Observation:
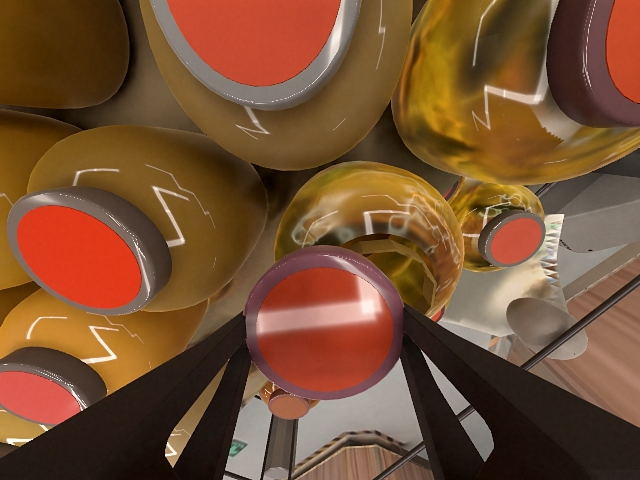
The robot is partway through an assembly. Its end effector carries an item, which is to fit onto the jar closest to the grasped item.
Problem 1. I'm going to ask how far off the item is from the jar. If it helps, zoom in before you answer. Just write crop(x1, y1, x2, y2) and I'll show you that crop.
crop(190, 90, 580, 480)
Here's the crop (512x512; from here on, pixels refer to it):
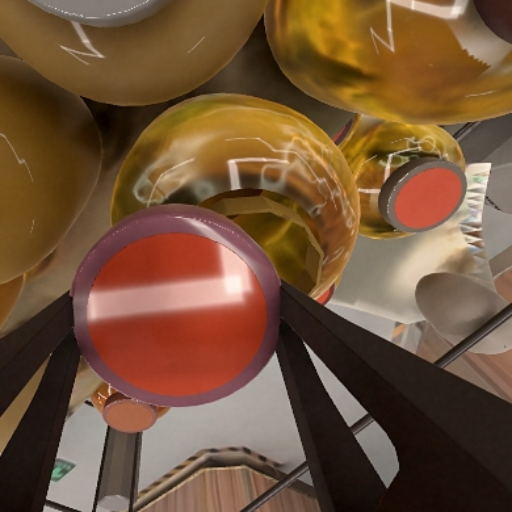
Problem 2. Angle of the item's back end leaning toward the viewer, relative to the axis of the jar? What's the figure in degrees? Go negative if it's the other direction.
+13
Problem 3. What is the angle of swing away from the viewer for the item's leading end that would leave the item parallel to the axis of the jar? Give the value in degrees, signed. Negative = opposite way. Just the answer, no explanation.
-13
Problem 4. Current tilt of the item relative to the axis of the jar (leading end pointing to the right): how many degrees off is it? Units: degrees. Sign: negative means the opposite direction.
-3
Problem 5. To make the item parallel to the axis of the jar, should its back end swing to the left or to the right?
Left
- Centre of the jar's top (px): [247, 275]
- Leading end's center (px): [176, 295]
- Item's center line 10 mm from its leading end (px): [176, 310]
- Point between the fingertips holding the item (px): [175, 292]
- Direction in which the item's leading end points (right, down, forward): [0.01, -0.18, 0.98]
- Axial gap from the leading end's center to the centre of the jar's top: 11.6 mm
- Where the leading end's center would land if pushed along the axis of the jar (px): [175, 275]
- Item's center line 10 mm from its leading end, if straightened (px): [176, 316]
